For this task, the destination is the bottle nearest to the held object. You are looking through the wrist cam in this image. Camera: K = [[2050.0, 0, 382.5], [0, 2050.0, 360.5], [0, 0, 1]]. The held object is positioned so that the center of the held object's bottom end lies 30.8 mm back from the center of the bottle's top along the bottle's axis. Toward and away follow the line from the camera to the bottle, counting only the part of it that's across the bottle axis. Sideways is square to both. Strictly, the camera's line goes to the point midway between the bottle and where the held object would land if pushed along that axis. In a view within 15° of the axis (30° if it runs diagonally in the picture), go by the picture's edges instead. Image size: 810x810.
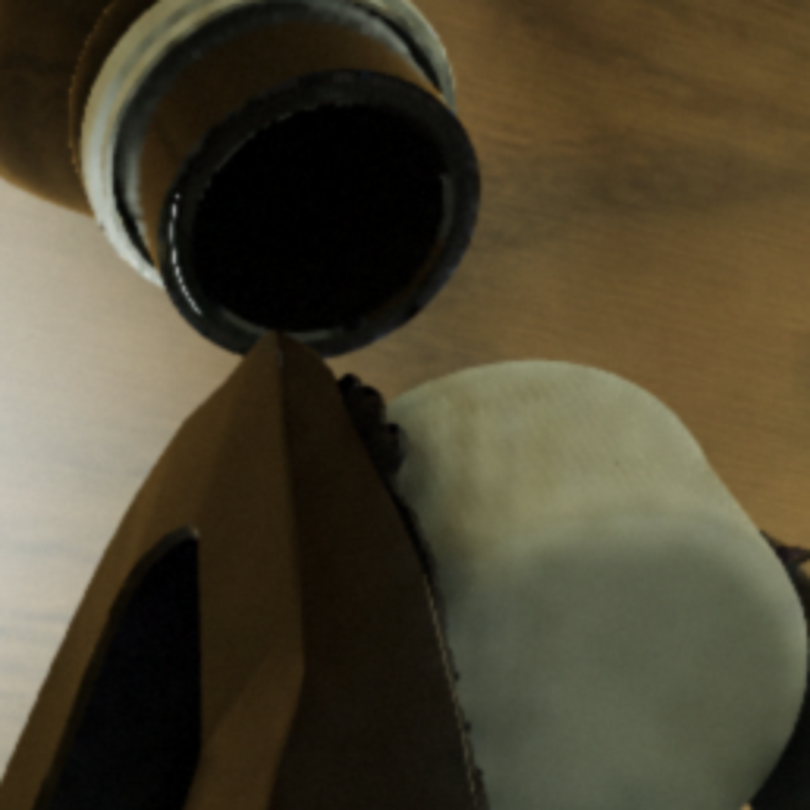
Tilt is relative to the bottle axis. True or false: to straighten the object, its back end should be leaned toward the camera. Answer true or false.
false
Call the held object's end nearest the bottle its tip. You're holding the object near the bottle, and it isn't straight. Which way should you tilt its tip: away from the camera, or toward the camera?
toward
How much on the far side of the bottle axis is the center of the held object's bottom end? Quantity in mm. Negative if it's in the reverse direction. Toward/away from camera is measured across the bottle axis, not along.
7
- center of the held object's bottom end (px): [491, 569]
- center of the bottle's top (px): [324, 226]
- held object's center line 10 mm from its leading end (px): [545, 665]
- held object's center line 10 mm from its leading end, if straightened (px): [553, 679]
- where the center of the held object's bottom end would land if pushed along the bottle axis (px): [340, 301]
